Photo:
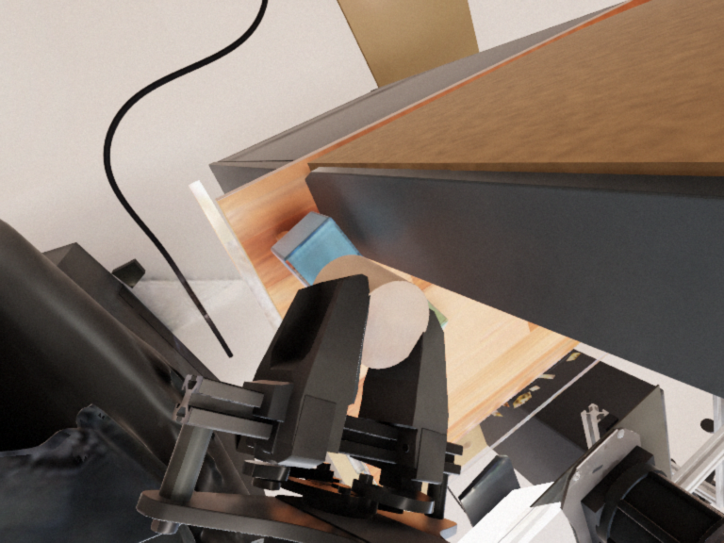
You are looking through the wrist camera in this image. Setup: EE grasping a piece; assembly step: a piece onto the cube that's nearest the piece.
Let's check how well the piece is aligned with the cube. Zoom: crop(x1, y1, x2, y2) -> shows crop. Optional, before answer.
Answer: crop(170, 180, 430, 440)
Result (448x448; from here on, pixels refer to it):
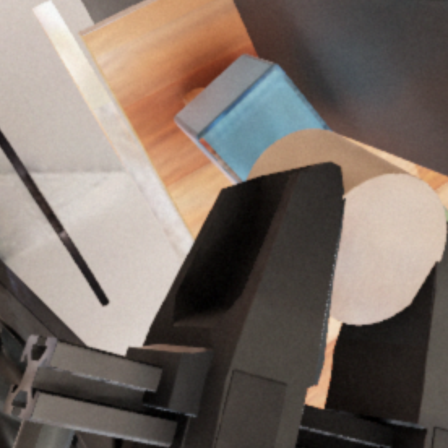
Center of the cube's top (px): (271, 139)
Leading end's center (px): (305, 194)
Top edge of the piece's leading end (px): (306, 128)
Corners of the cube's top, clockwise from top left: (194, 138), (277, 61), (340, 140), (265, 213)
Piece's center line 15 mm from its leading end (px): (340, 220)
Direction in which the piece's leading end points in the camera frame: [-0.49, -0.30, 0.82]
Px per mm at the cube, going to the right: 3.4
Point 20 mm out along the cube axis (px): (299, 156)
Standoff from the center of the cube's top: 46.1 mm
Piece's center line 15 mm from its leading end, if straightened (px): (335, 216)
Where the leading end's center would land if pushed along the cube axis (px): (238, 146)
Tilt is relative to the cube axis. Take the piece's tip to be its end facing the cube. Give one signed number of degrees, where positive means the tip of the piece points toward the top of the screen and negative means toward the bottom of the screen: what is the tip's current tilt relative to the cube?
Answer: 4
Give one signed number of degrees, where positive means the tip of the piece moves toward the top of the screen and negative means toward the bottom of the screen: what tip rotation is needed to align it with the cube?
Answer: -4
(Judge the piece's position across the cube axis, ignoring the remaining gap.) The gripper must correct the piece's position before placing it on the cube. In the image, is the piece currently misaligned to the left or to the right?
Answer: To the left
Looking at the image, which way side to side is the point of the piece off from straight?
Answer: Left
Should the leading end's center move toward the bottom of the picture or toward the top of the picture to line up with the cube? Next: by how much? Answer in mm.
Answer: 1.2 mm up
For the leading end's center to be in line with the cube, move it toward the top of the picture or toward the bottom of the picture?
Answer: Up
